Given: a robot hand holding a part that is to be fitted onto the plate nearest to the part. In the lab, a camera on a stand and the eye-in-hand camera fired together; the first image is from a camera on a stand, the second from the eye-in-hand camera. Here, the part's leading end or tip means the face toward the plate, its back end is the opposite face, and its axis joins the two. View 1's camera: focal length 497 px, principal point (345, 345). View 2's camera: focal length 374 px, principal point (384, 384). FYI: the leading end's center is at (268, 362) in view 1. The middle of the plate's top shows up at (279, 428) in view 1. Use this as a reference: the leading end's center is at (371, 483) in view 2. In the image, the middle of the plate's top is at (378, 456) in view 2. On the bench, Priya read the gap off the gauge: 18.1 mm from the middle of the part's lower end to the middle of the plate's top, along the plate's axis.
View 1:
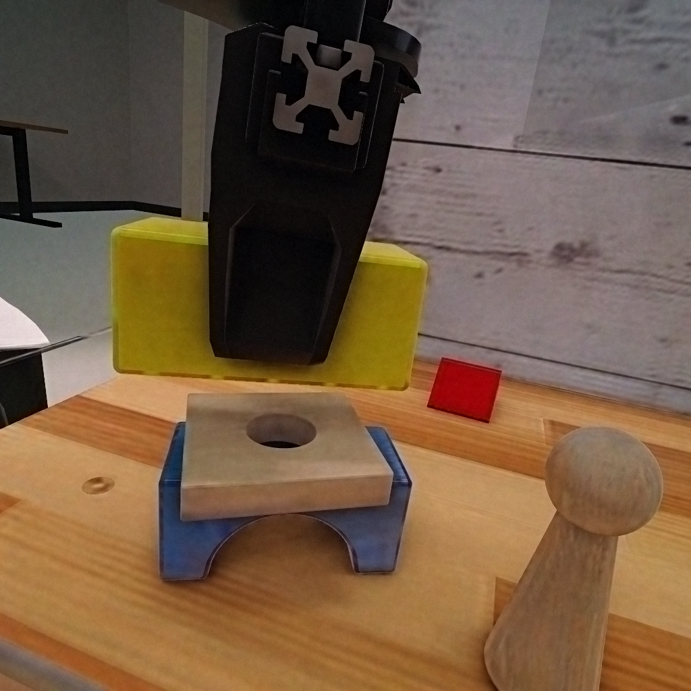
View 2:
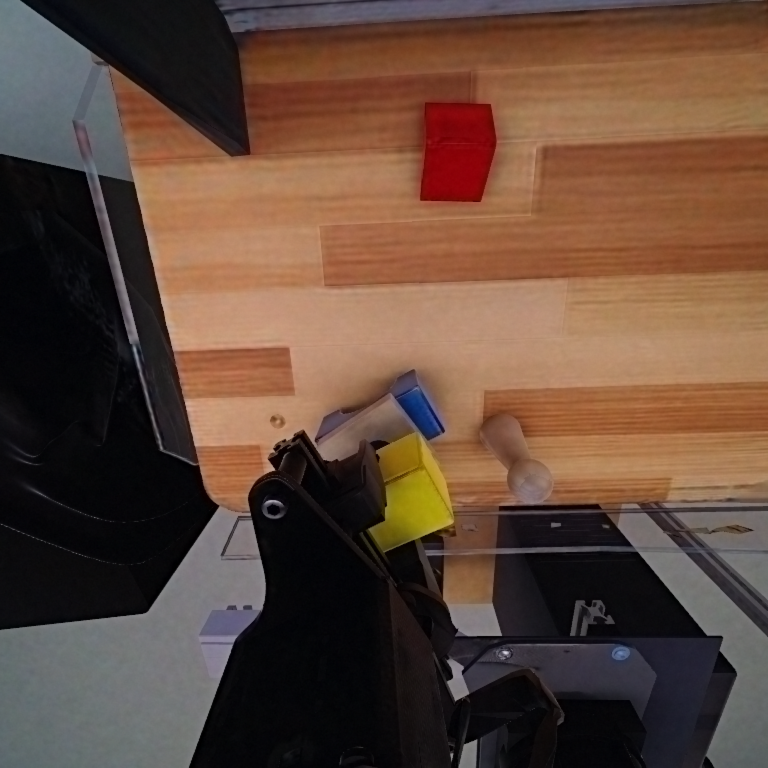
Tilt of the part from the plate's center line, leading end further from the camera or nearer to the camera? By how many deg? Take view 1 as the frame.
nearer, 1°
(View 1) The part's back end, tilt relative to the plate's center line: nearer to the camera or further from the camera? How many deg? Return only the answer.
further, 1°
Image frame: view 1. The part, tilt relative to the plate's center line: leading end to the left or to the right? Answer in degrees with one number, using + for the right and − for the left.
-1
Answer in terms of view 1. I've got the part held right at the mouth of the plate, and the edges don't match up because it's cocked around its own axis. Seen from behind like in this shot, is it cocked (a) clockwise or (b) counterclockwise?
a
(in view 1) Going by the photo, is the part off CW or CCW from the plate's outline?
It's off 8° CW.
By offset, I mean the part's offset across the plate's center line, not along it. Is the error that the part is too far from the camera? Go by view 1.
No
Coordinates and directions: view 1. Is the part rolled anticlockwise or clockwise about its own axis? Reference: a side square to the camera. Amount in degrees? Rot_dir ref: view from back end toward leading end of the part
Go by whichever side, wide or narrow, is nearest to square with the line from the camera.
anticlockwise, 1°
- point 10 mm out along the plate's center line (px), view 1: (282, 391)
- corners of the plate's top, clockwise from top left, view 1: (185, 392), (344, 390), (396, 473), (179, 486)
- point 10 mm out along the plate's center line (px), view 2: (377, 467)
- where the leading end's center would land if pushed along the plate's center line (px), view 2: (373, 462)
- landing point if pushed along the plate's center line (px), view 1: (263, 431)
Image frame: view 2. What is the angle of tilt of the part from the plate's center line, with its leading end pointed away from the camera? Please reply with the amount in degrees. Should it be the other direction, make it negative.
+1
